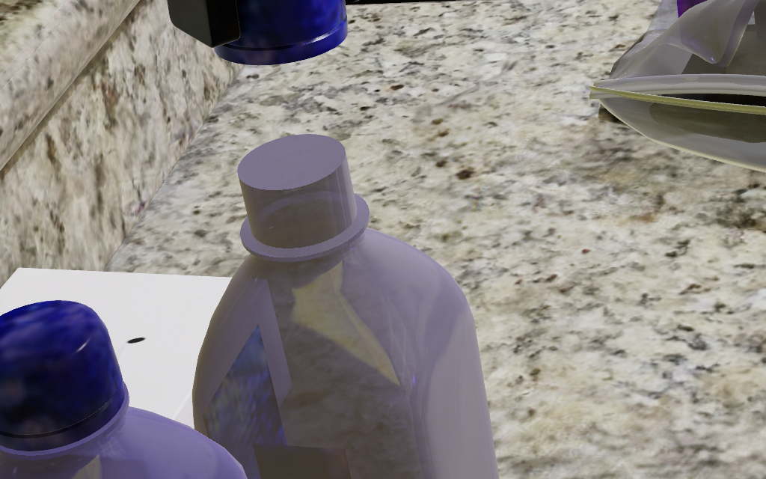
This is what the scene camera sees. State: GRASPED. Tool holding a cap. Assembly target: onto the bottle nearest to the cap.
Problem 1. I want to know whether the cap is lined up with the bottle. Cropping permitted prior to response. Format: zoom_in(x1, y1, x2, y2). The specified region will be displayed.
zoom_in(210, 0, 510, 300)
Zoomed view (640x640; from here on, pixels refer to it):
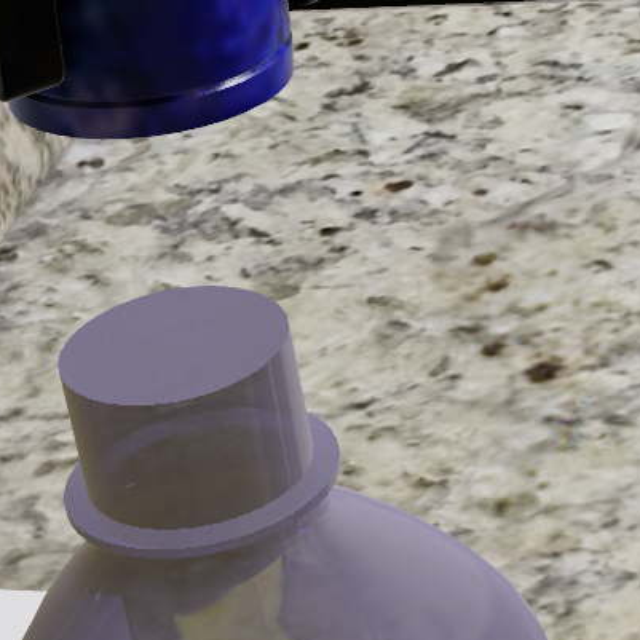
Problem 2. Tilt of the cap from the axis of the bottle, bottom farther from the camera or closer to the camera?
Closer
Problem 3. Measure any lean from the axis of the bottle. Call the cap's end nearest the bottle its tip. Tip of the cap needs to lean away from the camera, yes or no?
Yes
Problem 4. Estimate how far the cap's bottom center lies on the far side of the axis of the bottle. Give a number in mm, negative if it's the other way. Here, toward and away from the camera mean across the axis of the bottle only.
-3.9
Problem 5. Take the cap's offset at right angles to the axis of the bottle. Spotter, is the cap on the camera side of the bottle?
Yes
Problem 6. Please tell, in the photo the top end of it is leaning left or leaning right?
right
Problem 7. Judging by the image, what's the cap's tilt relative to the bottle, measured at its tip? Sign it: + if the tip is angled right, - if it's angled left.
-4.3°
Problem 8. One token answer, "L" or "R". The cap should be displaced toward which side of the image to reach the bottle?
L
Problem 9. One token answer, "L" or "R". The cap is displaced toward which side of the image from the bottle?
R
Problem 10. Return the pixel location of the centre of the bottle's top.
(172, 343)
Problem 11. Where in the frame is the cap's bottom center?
(150, 82)
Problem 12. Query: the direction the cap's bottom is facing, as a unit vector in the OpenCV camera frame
[0.11, 0.88, 0.46]
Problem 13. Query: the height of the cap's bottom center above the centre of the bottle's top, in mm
33.1
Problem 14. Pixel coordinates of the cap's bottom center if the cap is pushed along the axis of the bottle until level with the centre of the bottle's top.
(210, 352)
